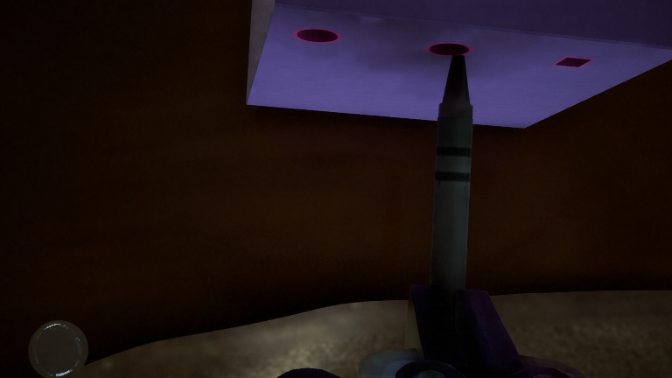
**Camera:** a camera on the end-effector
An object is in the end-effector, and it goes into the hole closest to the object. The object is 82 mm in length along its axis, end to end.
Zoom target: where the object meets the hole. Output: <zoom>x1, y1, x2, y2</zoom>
<zoom>370, 0, 540, 170</zoom>
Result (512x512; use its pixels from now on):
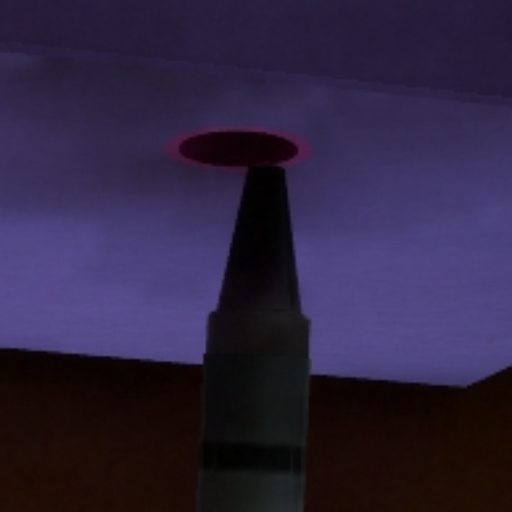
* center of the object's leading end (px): (266, 161)
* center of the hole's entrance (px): (238, 149)
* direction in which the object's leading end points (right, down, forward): [0.06, -1.00, 0.04]
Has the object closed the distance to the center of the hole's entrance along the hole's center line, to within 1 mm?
yes
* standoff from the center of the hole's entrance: 1 mm
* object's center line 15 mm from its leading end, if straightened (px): (262, 354)
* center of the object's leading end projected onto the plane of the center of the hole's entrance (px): (266, 153)
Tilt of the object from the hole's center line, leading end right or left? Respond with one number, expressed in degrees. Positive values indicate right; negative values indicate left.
2
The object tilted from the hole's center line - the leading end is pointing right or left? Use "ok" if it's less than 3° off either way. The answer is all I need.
ok
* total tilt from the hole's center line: 5°
